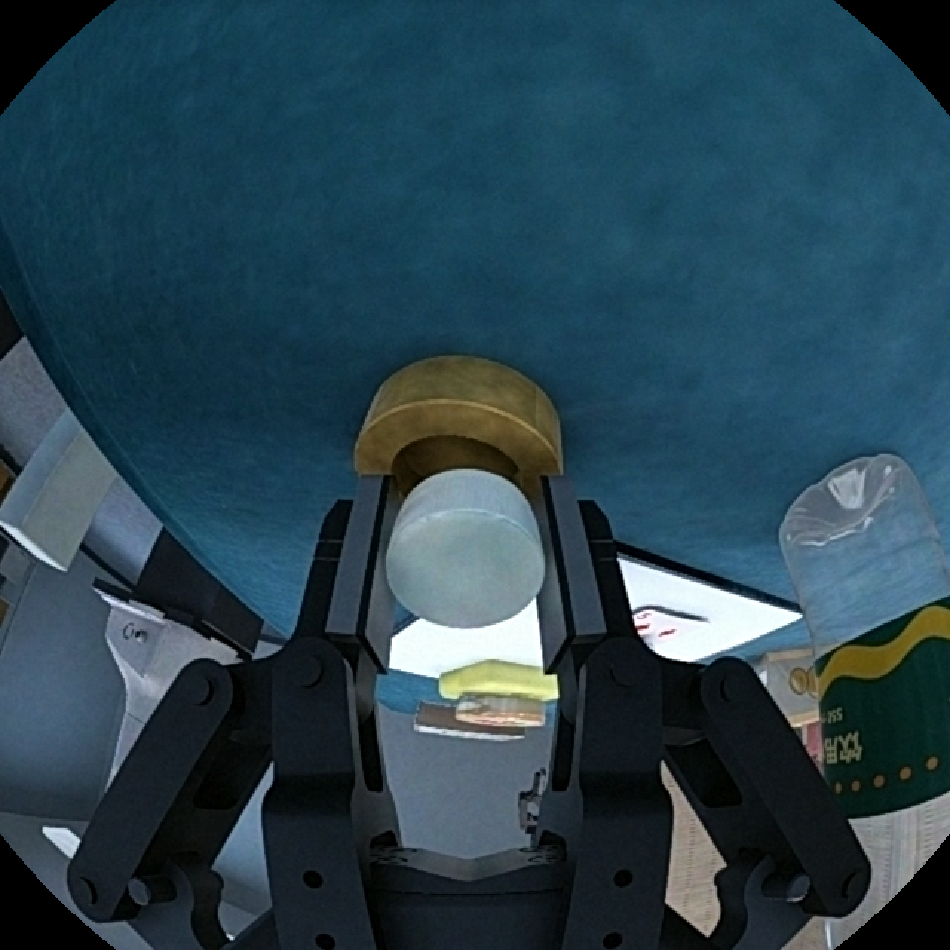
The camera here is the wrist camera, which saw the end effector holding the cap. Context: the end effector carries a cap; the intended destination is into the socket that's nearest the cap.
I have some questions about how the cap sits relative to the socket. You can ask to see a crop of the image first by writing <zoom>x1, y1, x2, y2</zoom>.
<zoom>330, 340, 660, 670</zoom>
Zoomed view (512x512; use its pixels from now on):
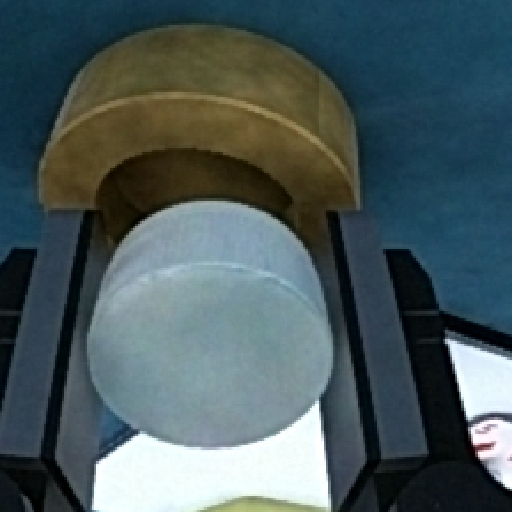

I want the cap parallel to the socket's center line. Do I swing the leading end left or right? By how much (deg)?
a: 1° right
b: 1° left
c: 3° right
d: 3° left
c

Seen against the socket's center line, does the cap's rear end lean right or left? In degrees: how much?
Right, 3°

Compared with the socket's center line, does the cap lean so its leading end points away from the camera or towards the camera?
Away

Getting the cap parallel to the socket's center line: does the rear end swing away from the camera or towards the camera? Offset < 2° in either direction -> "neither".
Away

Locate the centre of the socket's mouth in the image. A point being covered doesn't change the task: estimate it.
(195, 221)

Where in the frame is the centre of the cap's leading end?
(211, 294)

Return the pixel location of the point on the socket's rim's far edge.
(189, 276)

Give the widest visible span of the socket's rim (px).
206 px

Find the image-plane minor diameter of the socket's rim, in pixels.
127 px

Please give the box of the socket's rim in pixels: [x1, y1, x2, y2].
[94, 147, 299, 277]

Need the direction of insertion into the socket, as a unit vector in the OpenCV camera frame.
[0.10, -0.77, 0.63]

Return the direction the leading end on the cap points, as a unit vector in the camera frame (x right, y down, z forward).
[-0.01, -0.45, 0.89]

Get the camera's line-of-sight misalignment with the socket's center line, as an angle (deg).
53°

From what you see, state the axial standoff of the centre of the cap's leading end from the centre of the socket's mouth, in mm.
13.1 mm

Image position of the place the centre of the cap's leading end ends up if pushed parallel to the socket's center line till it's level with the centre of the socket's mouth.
(220, 223)

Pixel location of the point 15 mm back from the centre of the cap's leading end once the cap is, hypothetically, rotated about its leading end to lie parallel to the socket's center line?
(199, 389)
